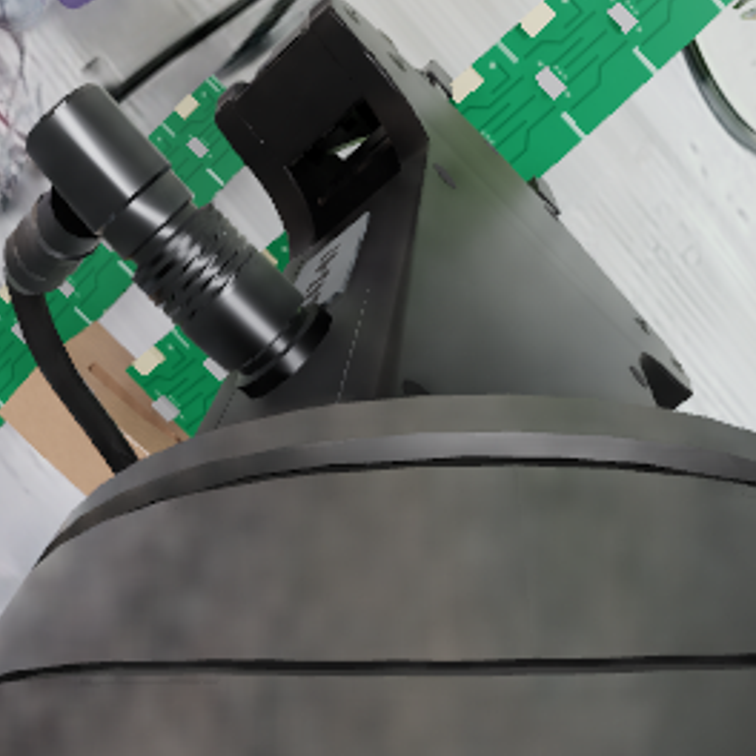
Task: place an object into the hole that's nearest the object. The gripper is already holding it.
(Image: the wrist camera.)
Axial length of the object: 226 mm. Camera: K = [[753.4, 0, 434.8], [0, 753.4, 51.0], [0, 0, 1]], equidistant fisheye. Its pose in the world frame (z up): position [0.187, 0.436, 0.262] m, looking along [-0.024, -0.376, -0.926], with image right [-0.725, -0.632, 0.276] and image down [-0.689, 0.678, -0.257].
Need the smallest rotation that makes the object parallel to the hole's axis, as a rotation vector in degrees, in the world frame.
[13, 1, 4]

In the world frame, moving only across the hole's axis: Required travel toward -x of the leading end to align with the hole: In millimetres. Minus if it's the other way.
-6

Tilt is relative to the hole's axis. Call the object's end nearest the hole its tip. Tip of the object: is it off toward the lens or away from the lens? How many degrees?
Away from the lens, 12°

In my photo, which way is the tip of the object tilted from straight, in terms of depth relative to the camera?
Away from the camera

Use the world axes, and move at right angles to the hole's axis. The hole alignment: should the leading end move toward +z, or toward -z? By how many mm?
+z, 3 mm

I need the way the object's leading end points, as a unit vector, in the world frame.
[0.07, 0.89, -0.45]

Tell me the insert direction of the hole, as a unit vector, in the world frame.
[0.00, 0.97, -0.24]

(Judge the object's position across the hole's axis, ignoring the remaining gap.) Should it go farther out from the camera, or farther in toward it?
Farther in toward the camera, 3 mm.

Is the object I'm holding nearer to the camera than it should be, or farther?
It's farther than it should be.

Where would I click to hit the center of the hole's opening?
(135, 406)

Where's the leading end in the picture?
(162, 411)

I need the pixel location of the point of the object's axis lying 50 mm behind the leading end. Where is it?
(282, 313)

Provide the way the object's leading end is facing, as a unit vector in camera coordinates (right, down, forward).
[-0.74, 0.67, 0.08]

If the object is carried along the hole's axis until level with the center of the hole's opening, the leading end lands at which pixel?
(155, 418)
